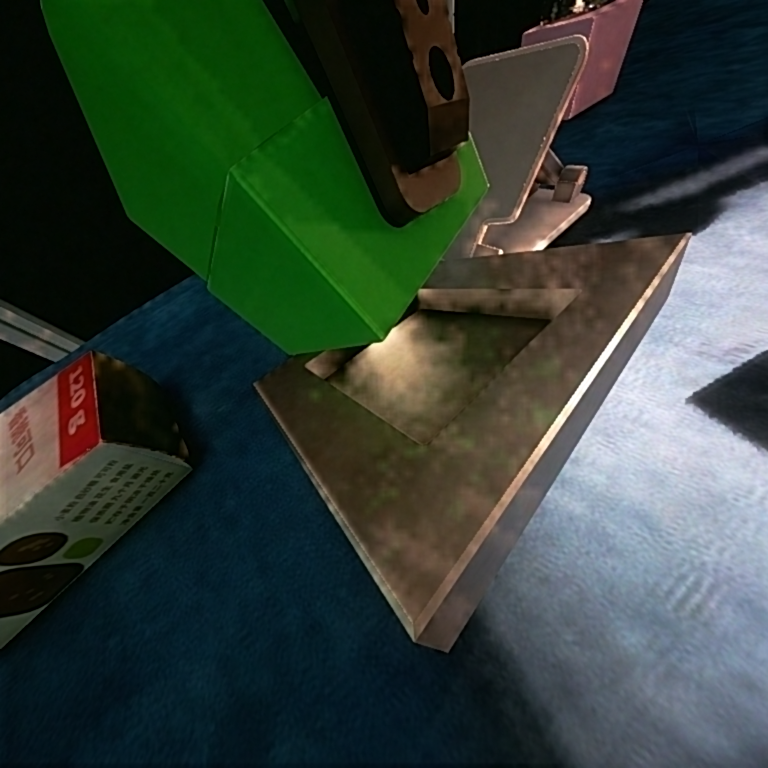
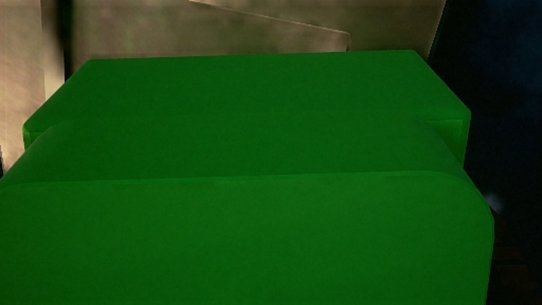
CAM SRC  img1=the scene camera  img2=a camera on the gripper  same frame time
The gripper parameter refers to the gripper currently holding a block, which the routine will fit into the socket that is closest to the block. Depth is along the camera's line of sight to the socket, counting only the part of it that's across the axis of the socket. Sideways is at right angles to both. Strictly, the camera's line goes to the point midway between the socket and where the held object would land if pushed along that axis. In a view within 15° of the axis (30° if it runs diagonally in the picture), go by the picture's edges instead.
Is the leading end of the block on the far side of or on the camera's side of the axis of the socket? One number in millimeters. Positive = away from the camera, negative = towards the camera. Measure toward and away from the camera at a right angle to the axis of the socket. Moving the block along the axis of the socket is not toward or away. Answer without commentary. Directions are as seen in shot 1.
18.2
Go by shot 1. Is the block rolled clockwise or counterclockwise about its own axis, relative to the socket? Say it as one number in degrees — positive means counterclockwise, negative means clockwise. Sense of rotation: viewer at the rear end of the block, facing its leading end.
10
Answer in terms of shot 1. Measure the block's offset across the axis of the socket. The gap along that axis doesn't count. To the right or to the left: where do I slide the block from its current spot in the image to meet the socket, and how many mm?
To the right, 9.2 mm
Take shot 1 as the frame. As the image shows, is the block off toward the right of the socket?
No
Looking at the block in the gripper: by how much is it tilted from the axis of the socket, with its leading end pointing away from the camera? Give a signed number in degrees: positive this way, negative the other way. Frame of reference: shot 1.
1
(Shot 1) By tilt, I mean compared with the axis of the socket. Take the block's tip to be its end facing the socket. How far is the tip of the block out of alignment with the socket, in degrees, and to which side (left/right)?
17 degrees, right
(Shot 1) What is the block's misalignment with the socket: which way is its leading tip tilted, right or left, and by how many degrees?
Right, 17 degrees
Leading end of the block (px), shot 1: [372, 287]
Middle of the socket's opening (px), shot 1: [417, 334]
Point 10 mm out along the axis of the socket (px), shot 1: [408, 307]
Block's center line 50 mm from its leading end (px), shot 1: [247, 129]
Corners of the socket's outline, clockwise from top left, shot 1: [303, 365], [410, 288], [583, 288], [435, 455]
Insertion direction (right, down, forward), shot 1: [0.36, 0.73, 0.59]
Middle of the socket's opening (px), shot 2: [179, 126]
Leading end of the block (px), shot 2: [249, 194]
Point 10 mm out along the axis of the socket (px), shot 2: [166, 151]
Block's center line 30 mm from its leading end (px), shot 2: [246, 274]
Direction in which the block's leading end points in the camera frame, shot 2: [-0.01, -0.40, 0.92]
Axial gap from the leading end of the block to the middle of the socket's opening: 15.1 mm
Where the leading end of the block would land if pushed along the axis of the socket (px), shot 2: [262, 153]
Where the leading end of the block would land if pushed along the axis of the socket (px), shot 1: [386, 323]
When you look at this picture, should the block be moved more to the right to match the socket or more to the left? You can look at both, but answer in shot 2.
left
